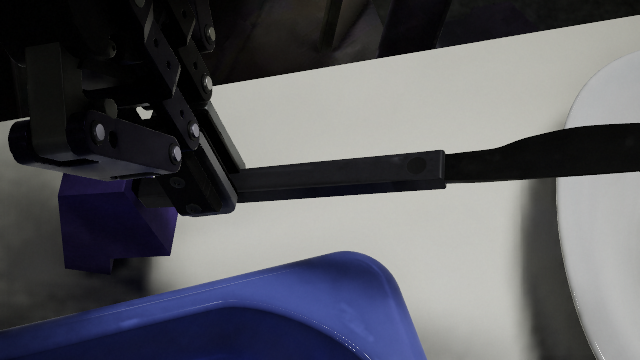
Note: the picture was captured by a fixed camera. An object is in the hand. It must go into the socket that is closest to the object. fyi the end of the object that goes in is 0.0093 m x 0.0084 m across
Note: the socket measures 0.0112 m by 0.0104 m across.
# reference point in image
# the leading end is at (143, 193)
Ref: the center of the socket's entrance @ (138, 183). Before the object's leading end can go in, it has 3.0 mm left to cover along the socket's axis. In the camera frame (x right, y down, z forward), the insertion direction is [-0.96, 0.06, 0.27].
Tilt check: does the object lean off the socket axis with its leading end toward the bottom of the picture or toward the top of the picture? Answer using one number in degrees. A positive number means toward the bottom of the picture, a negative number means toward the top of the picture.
1
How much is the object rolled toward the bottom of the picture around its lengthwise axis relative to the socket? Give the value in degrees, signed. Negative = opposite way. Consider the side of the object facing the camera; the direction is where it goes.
2
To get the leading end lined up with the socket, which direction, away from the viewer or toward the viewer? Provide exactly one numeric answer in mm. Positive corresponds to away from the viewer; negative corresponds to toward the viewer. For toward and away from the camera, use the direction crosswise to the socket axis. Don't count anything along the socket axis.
3.5
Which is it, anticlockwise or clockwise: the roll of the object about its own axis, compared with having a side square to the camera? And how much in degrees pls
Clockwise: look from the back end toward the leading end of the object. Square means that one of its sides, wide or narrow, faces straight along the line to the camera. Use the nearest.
32° clockwise
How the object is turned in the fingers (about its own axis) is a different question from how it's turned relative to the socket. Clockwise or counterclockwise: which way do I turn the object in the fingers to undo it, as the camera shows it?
clockwise
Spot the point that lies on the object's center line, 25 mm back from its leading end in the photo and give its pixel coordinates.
(206, 188)
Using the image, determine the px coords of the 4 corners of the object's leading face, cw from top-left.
(140, 177), (149, 189), (145, 209), (136, 197)
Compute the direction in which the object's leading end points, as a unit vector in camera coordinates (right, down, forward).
[-0.96, 0.08, 0.28]
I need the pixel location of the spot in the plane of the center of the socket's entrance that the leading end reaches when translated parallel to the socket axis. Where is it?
(135, 193)
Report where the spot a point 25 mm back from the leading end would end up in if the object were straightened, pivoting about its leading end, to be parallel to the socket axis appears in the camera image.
(206, 189)
